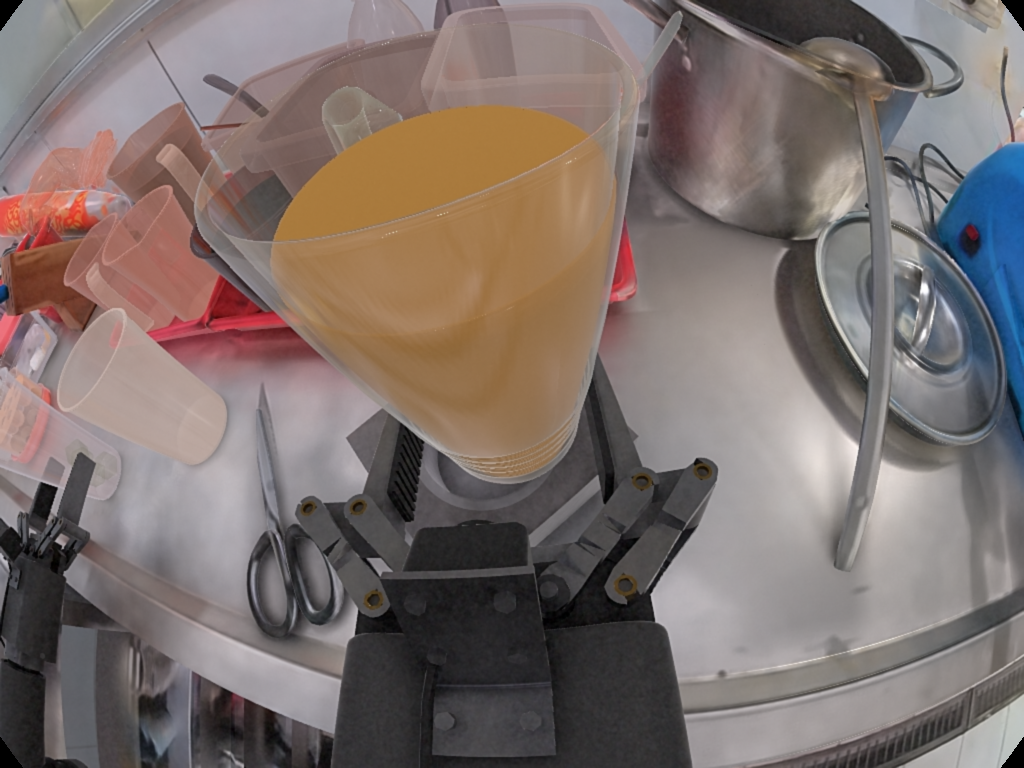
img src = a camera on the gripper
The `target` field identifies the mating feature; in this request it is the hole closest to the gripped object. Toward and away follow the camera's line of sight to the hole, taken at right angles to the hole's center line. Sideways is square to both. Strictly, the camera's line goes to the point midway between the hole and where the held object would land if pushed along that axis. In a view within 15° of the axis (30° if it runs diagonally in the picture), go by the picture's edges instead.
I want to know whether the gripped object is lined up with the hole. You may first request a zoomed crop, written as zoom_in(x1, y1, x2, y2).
zoom_in(160, 0, 770, 610)
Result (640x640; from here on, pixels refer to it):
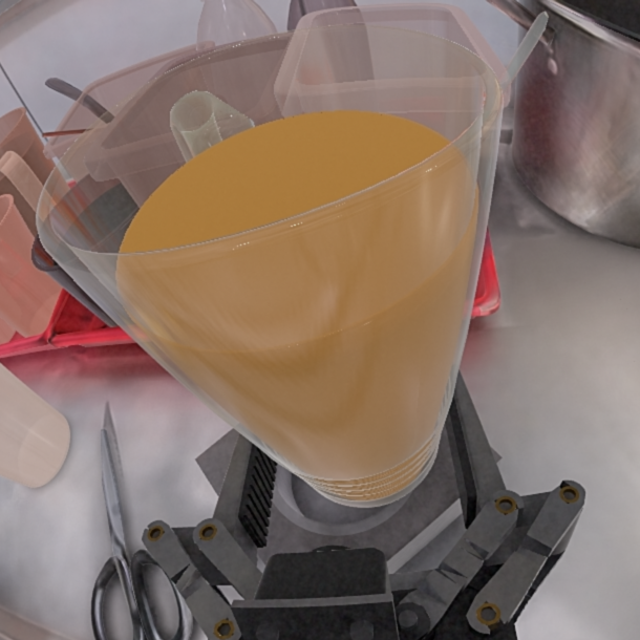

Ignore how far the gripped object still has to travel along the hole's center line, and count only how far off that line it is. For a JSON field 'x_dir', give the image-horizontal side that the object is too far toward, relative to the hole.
right

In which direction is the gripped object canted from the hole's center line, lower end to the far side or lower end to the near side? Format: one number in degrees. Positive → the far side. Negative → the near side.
0
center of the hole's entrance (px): [339, 453]
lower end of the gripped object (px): [367, 440]
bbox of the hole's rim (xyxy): [271, 389, 411, 524]
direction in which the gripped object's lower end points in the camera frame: [0.13, 0.45, 0.88]
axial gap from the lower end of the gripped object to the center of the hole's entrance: 15 mm
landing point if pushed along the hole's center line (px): [371, 451]
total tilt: 1°
